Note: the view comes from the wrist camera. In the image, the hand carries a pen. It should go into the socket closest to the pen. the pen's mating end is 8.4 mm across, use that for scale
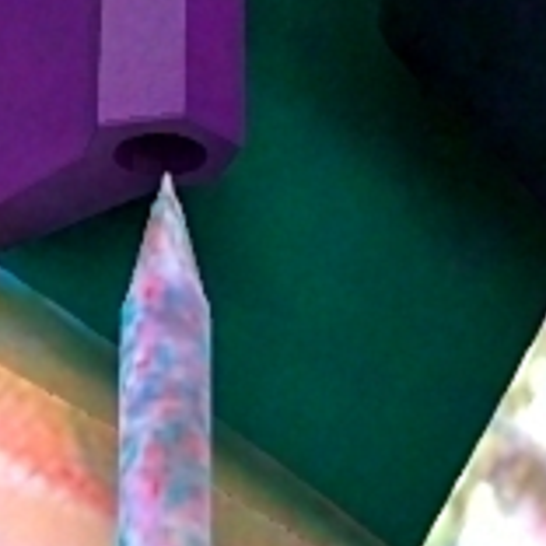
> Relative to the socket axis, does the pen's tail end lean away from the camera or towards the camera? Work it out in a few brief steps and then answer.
If it were straight, the pen would be seen about 62° from end-on
It's seen about 56° from end-on
Its tail end leans 62 - 56 = 6° towards the camera, so its leading end points away from the camera
So: towards

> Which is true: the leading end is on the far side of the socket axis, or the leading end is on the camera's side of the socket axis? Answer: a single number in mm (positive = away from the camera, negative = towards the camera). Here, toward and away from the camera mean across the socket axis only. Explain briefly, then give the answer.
Leading end at (167, 175), socket at (160, 155)
Gap along the axis ≈ 2.6 mm
Pushed straight in, it lands at (167, 153)
Its miss has a component of 2.0 px towards the camera
Scale that way ≈ 4.61 px/mm
Offset = 2.0 / 4.61 = 0.4 mm
So: -0.4
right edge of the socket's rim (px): (208, 156)
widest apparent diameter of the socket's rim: 95 px
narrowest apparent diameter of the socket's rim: 43 px
